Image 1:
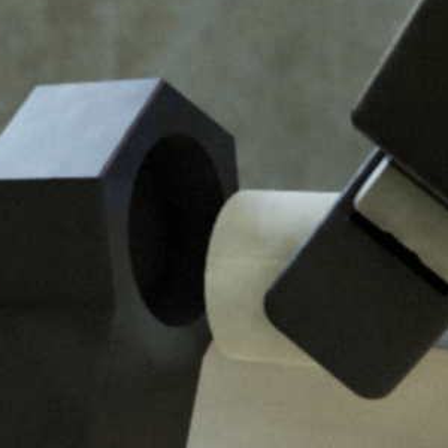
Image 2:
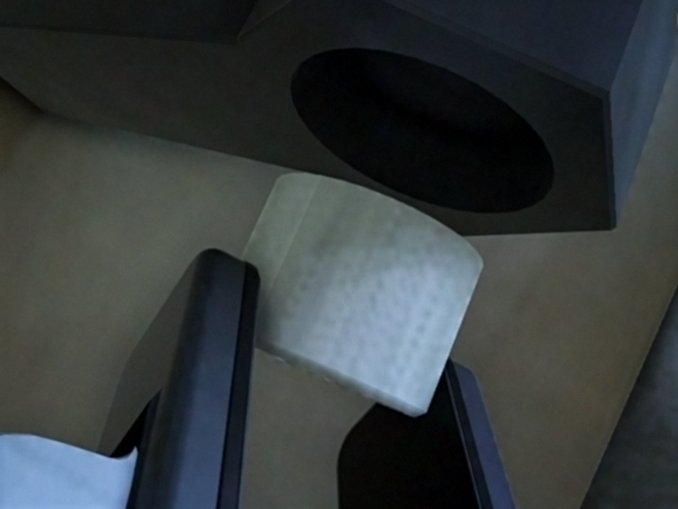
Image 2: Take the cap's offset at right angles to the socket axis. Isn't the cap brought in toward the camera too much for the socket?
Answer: No
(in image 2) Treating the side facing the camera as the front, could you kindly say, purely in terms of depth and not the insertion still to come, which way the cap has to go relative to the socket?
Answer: Toward the front
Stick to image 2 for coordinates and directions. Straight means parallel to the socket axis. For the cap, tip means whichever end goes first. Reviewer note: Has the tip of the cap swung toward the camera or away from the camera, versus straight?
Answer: The tip has swung 4° toward the camera.
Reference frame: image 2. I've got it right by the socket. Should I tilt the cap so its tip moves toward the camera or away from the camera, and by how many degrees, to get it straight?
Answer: Tip away from the camera, 4°
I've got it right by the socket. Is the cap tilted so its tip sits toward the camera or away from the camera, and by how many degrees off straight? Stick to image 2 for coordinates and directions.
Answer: Tip toward the camera, 4°
